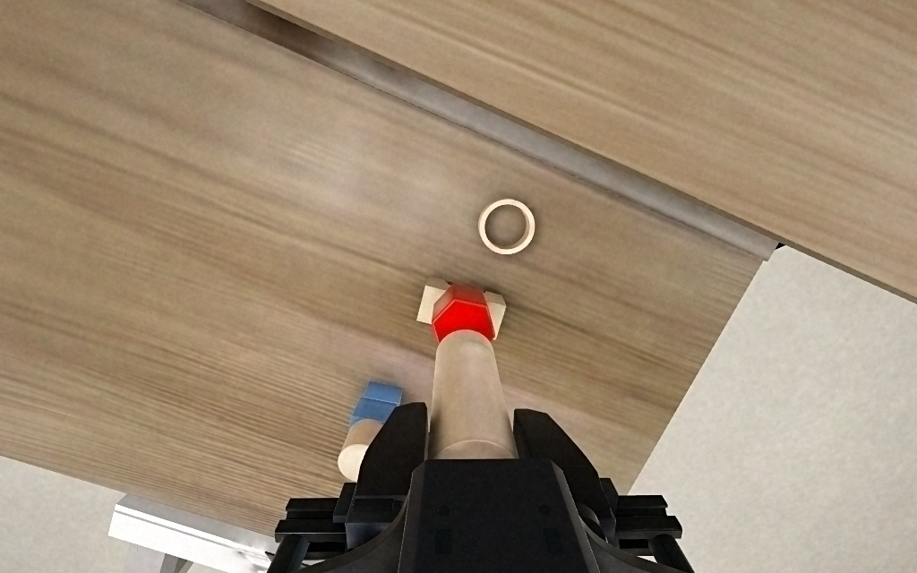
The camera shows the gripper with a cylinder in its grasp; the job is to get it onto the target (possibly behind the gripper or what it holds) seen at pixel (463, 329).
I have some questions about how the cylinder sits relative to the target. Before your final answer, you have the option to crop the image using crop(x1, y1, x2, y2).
crop(280, 220, 590, 530)
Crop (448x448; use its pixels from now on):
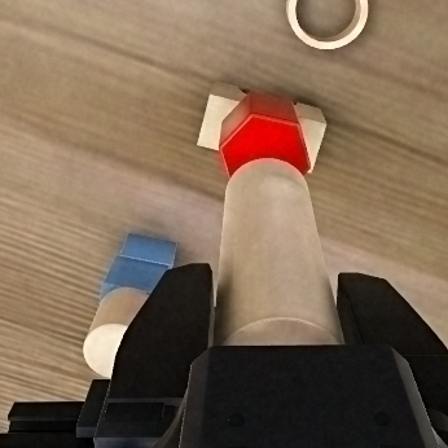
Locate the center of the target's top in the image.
(265, 158)
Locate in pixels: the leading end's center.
(267, 195)
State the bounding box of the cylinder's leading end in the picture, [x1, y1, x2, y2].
[225, 157, 308, 232]
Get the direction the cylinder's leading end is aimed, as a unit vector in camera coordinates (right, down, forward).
[-0.02, -0.26, 0.96]
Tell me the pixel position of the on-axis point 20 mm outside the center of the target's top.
(266, 176)
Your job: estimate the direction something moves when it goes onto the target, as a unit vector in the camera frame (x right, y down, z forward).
[-0.02, -0.26, 0.97]
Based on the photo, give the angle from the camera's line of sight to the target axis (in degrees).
21
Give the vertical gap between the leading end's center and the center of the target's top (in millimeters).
47.5
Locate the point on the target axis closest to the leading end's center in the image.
(268, 206)
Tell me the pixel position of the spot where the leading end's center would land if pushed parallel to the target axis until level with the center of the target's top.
(263, 149)
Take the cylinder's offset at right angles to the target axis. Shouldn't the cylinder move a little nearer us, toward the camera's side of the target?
No
